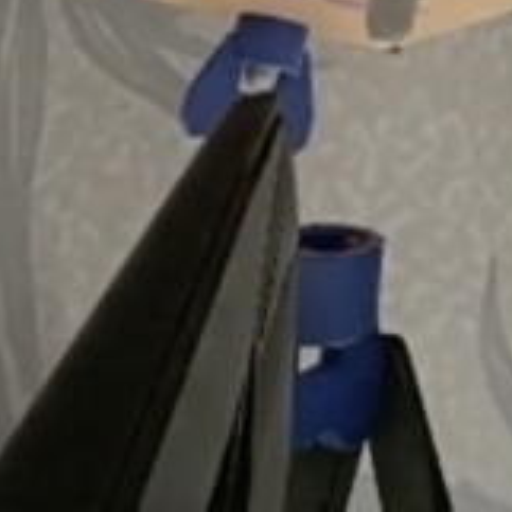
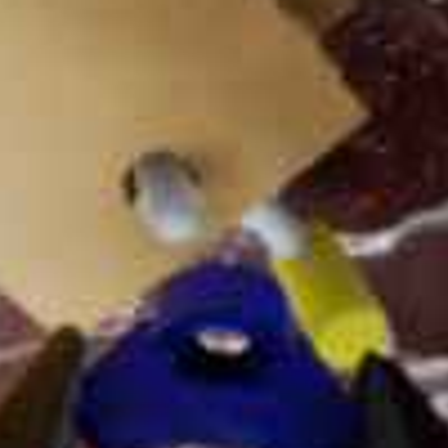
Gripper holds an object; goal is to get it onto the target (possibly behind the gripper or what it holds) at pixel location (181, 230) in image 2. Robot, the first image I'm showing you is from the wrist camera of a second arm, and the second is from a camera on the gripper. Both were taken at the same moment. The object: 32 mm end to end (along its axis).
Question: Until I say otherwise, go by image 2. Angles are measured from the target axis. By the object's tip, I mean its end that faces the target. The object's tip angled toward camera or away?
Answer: away
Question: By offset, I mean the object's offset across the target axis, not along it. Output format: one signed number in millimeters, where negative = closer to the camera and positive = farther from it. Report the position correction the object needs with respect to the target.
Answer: 4.2
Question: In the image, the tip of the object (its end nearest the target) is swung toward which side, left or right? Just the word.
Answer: right
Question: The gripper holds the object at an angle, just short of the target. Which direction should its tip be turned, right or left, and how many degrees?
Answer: Left, 14 degrees
